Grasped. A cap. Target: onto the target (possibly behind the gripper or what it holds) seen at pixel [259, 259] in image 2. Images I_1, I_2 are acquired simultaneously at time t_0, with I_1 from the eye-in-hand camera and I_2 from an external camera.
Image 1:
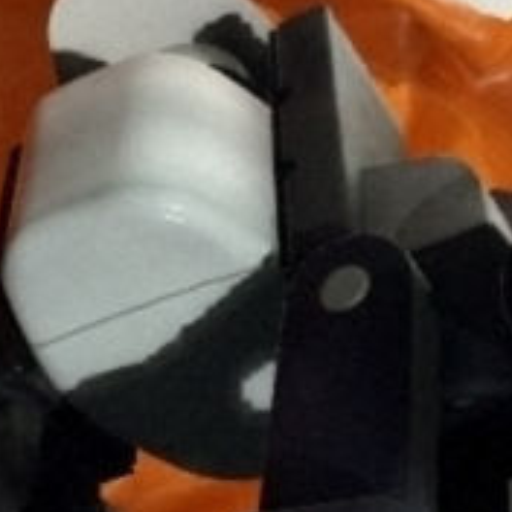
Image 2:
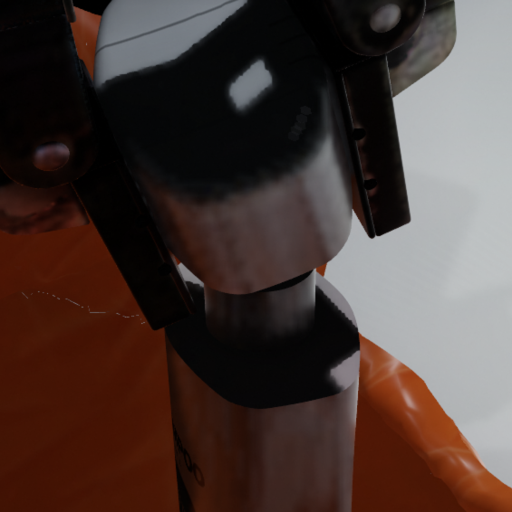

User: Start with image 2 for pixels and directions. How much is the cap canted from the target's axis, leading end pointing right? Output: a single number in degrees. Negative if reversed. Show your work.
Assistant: Leading end at (241, 168)
20 mm back along its center line: (206, 71)
If it were straight, that would be at (238, 40)
The difference has a component of 31.8 px left
At about 7.42 px/mm, that's 31.8 / 7.42 = 4.3 mm
Its rear end leans asin(4.3 / 20) = 12° that way, so its leading end points right
So: 12

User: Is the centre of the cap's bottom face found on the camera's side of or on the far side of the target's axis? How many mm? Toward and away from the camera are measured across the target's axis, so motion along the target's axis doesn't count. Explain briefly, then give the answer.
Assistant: Image 2: leading end at (241, 168), target at (259, 259)
Image 1: leading end at (200, 212), target at (198, 132)
Let g be the gap along the axis, d the offset away from image 2's camera, and s the offset to the right in image 2
s ≈ -2.7 mm
In image 2 it looks 13.6 mm out along the axis: 0.84 g + 0.53 d = 13.6
In image 1 it looks 8.6 mm out along the axis: 0.32 g - 0.95 d + 0.05 s = 8.6
Solving: g = 18.1 mm, d = -3.1 mm
So: 3.1 mm to the camera's side

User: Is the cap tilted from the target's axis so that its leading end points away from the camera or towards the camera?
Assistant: Away
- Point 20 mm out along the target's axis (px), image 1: (217, 186)
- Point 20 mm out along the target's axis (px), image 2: (258, 147)
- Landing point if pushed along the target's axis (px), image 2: (242, 270)
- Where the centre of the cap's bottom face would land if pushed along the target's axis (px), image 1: (185, 160)

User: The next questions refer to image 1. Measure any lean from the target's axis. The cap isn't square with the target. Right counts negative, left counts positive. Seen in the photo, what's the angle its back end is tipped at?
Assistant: 13°

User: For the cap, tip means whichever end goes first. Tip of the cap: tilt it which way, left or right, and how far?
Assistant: 13° to the left
